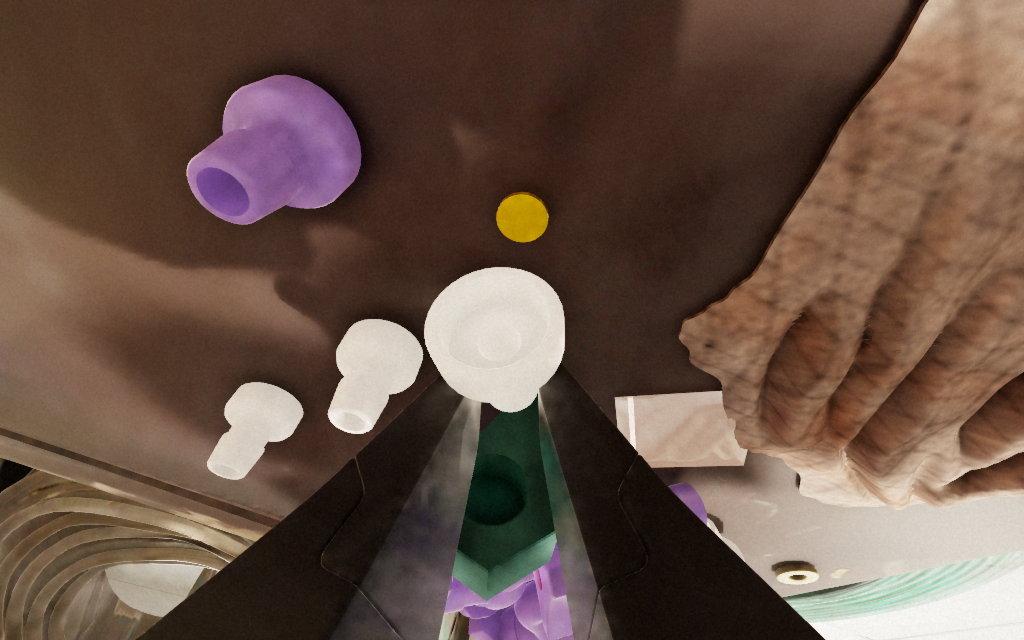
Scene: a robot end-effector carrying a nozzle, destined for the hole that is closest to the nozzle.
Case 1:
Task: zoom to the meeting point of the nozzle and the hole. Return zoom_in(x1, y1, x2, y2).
zoom_in(310, 190, 680, 560)
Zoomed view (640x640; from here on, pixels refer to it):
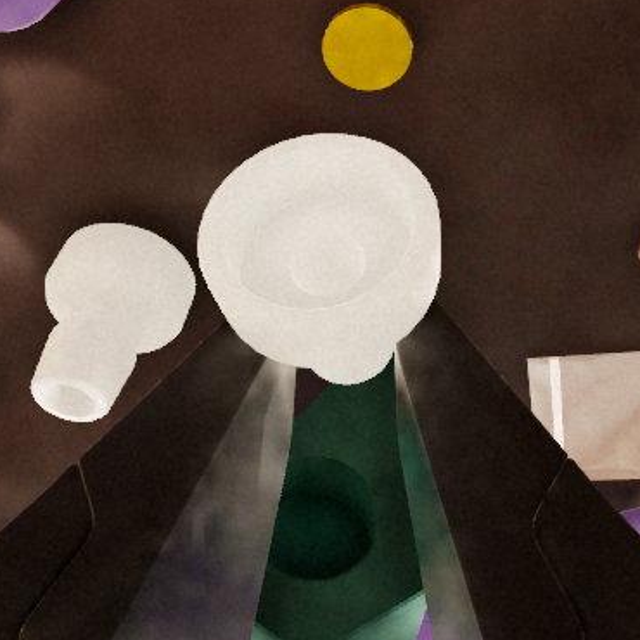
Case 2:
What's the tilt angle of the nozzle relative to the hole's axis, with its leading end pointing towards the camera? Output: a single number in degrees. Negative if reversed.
-15
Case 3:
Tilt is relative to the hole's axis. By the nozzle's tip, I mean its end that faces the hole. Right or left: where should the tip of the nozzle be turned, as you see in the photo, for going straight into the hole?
left
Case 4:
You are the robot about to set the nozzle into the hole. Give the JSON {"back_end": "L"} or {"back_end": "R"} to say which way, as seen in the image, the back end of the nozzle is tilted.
{"back_end": "L"}
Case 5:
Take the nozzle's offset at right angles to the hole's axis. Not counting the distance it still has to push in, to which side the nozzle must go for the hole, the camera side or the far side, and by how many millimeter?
To the camera side, 8.1 mm.
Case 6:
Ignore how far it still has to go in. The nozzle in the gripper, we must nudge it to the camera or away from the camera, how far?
To the camera, 8.1 mm.
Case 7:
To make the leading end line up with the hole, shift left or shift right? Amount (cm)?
0.32 cm left
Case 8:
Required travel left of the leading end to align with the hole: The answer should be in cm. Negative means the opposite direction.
0.32
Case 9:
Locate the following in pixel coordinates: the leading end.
(349, 342)
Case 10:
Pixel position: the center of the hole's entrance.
(315, 514)
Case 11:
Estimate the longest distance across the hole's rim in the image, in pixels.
128
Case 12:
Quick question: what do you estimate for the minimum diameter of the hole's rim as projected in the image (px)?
123
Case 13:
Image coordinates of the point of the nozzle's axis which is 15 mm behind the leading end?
(334, 287)
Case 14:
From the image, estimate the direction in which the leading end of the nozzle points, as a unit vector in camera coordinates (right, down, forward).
[0.12, 0.57, 0.81]
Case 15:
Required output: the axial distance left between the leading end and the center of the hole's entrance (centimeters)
3.12
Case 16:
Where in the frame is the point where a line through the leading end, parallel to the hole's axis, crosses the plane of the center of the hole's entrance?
(338, 466)
